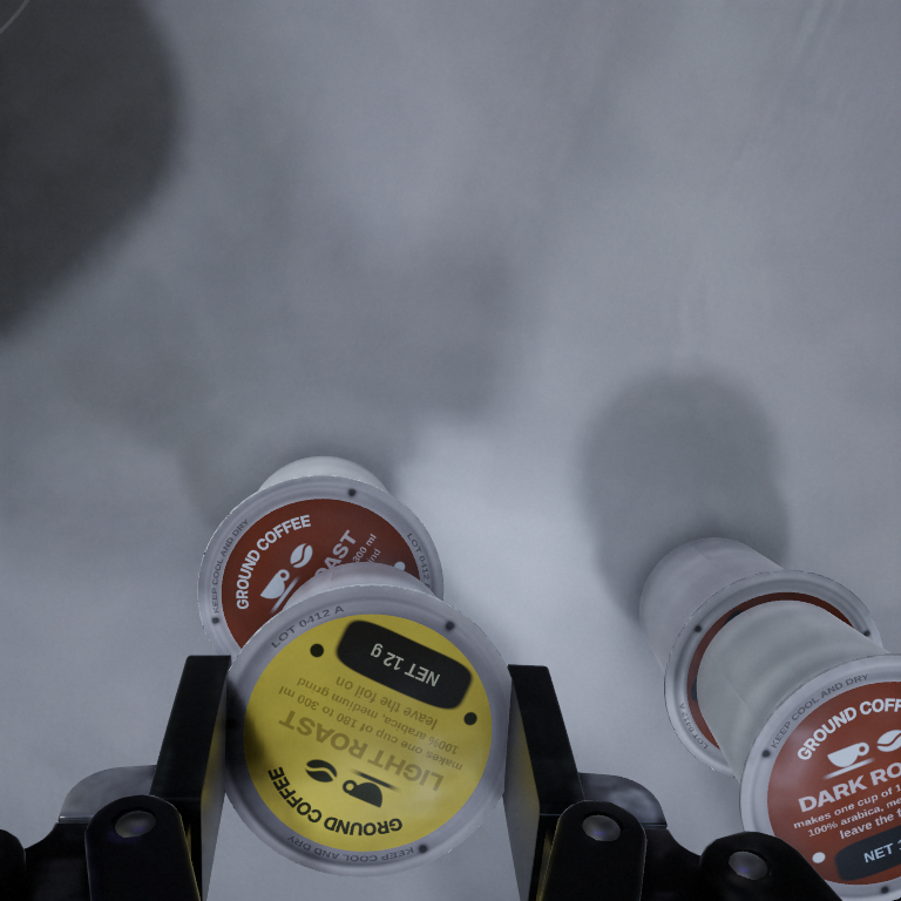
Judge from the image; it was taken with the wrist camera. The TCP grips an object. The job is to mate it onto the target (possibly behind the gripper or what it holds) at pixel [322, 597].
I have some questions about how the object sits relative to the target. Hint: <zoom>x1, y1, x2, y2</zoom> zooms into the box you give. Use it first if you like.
<zoom>90, 460, 530, 900</zoom>
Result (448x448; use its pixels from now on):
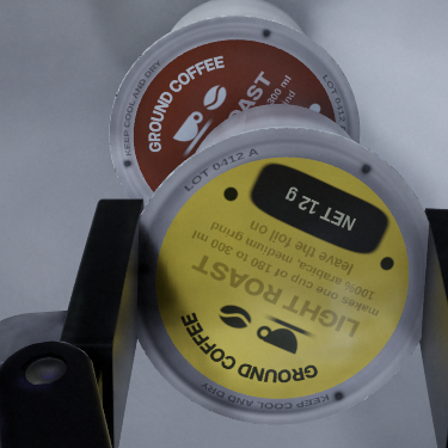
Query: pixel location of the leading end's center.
(277, 191)
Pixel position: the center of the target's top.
(236, 139)
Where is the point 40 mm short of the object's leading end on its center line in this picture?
(282, 268)
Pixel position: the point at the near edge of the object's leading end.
(274, 102)
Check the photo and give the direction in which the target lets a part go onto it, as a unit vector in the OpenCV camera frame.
[-0.11, -0.23, 0.97]
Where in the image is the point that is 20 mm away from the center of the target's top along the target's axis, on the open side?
(236, 179)
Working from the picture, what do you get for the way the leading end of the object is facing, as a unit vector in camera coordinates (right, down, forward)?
[-0.10, -0.13, 0.99]
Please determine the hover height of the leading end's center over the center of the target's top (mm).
2.4 mm
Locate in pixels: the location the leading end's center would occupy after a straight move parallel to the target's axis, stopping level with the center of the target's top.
(277, 187)
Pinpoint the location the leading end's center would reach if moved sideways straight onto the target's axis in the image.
(236, 144)
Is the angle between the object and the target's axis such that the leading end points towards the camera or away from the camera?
Away
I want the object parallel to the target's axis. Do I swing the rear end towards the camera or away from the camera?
Away
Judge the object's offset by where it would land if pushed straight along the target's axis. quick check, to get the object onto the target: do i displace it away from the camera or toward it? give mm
toward the camera, 10.7 mm
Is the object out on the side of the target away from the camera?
Yes
